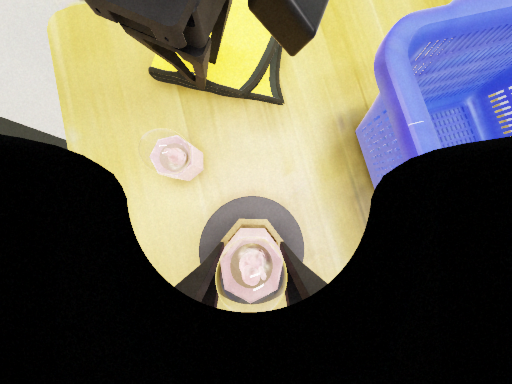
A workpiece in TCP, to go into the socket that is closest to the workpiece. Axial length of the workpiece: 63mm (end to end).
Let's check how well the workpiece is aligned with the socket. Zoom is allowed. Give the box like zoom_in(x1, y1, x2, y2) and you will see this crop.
zoom_in(160, 160, 320, 320)
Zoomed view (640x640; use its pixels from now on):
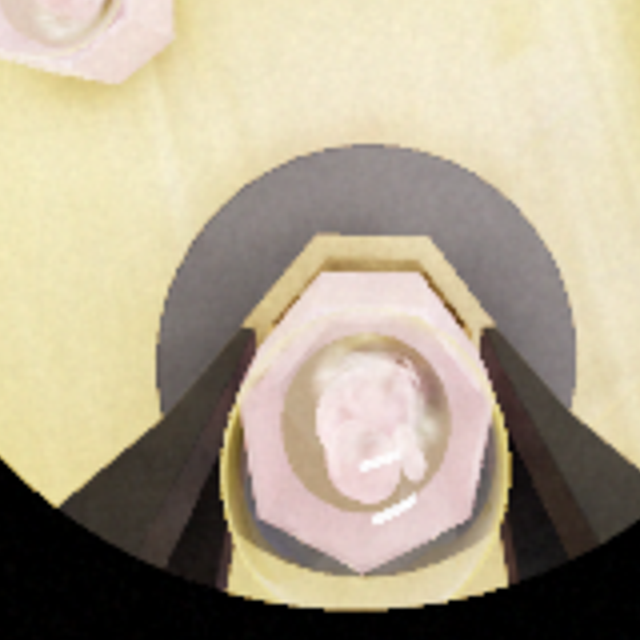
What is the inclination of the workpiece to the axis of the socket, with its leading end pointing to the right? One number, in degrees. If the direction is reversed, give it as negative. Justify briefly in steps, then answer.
Leading end at (368, 377)
50 mm back along its center line: (369, 467)
If it were straight, that would be at (375, 490)
The difference has a component of 4.5 px to the left
At about 7.03 px/mm, that's 4.5 / 7.03 = 0.6 mm
Its tail end leans asin(0.6 / 50) = 1° that way, so its leading end points to the right
So: 1
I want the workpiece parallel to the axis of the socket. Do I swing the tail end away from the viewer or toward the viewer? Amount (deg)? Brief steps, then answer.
If it were straight, the workpiece would be seen about 17° from end-on
It's seen about 14° from end-on
Its tail end leans 17 - 14 = 3° toward the viewer, so its leading end points away from the viewer
So: away, 3°
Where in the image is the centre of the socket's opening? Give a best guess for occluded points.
(369, 355)
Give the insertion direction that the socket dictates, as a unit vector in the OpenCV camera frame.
[-0.05, 0.09, 1.00]
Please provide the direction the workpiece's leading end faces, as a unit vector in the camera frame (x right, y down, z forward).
[-0.03, 0.15, 0.99]
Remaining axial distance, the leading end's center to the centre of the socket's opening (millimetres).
Can't tell exactly at this size: roughly 7 to 24 mm. A closer look would help.
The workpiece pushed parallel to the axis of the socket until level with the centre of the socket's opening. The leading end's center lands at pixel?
(367, 358)
